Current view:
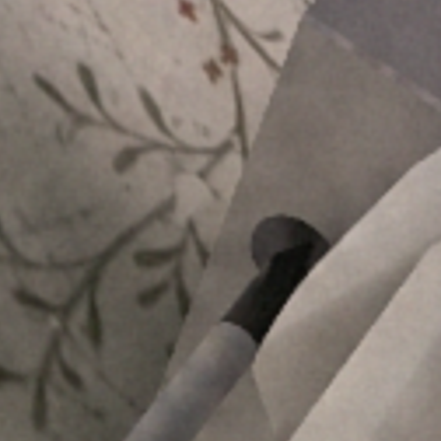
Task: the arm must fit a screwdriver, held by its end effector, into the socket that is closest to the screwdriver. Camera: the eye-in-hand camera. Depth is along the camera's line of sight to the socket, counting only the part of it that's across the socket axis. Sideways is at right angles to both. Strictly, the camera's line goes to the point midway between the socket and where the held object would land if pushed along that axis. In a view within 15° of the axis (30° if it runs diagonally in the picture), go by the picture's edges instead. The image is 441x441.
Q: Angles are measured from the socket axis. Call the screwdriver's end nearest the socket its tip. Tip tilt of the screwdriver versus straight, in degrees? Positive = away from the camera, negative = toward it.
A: -8°
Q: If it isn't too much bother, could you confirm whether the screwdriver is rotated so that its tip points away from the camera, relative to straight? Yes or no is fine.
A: No
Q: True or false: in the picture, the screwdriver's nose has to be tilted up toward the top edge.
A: False
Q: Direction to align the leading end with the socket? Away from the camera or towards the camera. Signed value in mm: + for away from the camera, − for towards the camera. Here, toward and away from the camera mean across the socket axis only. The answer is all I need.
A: 4.1
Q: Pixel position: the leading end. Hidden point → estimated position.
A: (309, 245)
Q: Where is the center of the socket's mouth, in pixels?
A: (293, 259)
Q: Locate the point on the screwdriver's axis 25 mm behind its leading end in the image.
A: (179, 414)
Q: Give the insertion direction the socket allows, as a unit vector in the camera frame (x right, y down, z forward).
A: [0.60, -0.59, 0.54]
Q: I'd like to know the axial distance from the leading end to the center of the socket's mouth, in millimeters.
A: 0.9 mm
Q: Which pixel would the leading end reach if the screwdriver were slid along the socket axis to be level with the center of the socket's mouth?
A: (314, 240)
